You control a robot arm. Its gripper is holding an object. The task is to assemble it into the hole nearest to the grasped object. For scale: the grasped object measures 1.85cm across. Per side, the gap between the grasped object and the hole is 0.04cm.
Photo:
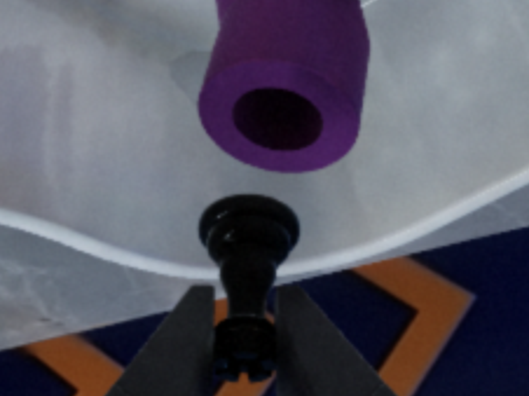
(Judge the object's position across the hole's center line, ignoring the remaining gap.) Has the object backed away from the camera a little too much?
No
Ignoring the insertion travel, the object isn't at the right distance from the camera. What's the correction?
Move it farther from the camera.
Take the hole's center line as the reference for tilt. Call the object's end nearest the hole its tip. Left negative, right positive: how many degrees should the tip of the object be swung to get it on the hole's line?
9°
